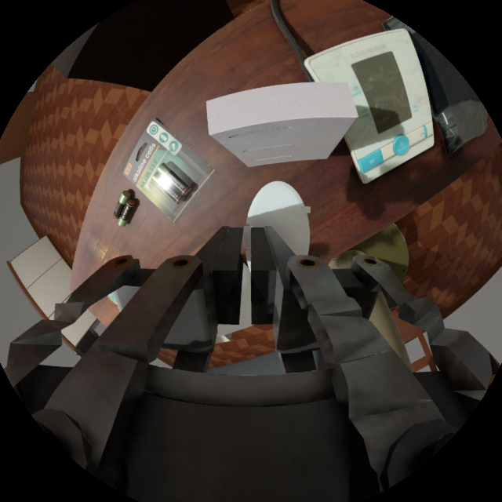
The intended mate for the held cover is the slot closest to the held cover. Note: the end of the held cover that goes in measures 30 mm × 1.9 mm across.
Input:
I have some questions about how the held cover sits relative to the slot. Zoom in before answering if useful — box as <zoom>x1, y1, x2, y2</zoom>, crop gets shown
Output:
<zoom>200, 120, 350, 270</zoom>
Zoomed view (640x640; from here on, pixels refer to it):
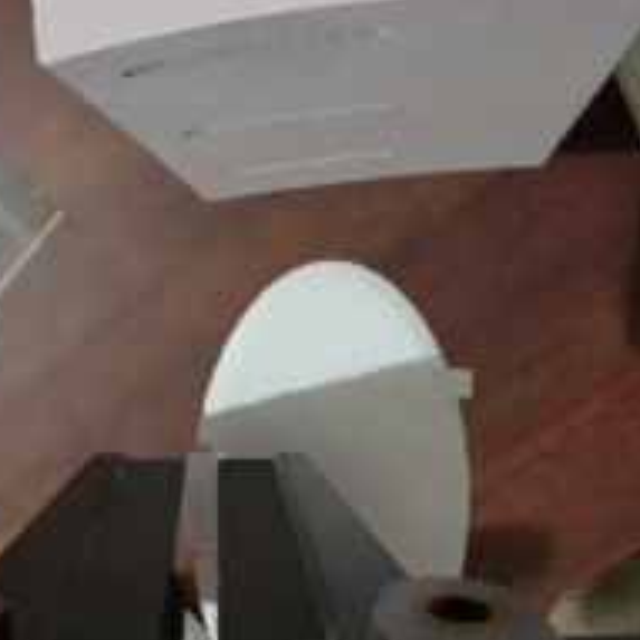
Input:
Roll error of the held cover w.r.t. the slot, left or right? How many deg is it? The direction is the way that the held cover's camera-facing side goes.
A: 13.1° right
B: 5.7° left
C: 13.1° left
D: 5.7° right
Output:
D
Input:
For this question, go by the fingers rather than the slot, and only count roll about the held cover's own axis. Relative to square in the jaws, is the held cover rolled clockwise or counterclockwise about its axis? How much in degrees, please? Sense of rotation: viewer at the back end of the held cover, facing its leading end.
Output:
7.2° counterclockwise
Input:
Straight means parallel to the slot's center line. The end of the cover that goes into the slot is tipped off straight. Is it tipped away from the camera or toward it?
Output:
away
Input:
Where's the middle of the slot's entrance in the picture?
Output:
(284, 117)
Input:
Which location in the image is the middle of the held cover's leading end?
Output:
(334, 261)
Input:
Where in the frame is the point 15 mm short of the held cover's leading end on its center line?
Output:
(333, 365)
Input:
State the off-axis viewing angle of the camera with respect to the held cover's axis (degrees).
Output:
74.4
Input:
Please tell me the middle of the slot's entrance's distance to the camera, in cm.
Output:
12.3 cm
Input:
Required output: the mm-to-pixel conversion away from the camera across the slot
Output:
2.1
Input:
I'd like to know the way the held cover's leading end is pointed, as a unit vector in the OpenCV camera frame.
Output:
[0.02, -0.99, -0.10]
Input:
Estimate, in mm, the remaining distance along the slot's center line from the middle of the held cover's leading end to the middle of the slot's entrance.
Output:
23 mm
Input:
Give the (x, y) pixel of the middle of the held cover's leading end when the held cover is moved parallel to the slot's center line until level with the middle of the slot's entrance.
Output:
(312, 110)
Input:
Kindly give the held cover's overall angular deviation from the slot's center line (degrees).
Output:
10.5
